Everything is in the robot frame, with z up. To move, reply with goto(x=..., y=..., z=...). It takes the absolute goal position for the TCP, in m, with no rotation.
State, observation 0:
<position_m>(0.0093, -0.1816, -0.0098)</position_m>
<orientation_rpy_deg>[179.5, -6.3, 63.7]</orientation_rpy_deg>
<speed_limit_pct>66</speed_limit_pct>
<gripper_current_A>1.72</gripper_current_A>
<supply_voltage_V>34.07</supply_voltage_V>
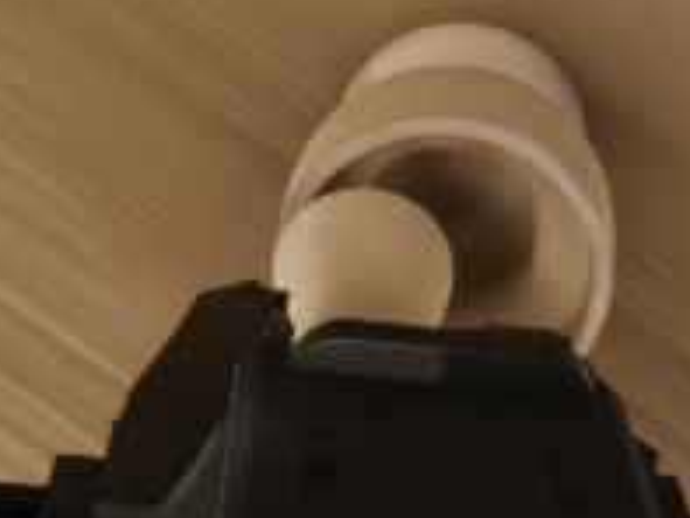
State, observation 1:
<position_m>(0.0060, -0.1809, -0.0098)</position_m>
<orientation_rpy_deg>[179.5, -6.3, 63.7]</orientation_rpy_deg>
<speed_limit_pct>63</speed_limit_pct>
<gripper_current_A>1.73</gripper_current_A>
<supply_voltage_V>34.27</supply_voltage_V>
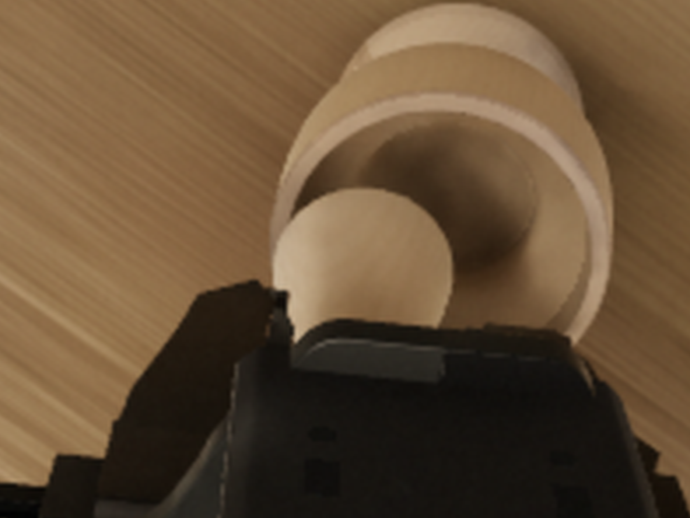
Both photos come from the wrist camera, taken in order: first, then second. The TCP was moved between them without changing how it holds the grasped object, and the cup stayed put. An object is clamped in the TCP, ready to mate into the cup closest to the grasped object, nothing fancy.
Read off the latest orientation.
[179.5, -6.3, 63.7]
